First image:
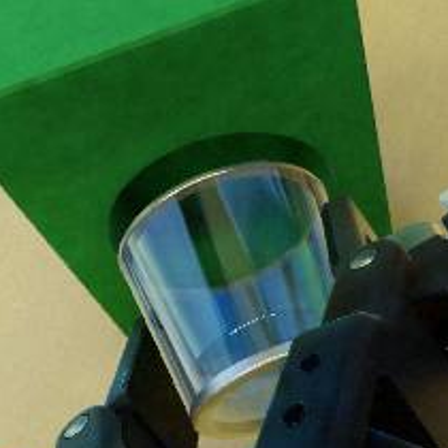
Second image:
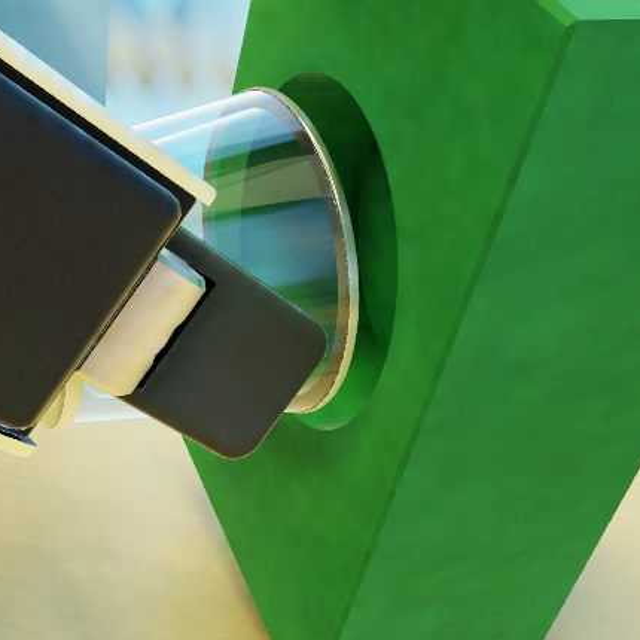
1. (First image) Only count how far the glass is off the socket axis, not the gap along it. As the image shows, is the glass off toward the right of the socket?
No
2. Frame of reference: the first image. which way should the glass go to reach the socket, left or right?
right
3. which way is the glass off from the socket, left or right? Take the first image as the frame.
left
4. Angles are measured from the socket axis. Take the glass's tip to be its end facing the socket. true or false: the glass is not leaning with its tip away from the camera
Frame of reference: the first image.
true
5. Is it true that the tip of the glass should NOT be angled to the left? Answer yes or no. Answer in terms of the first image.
yes
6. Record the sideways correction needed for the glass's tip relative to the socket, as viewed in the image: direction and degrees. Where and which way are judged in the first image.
Right, 5.0°
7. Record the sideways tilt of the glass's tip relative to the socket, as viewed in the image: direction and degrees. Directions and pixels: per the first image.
Left, 5.0°
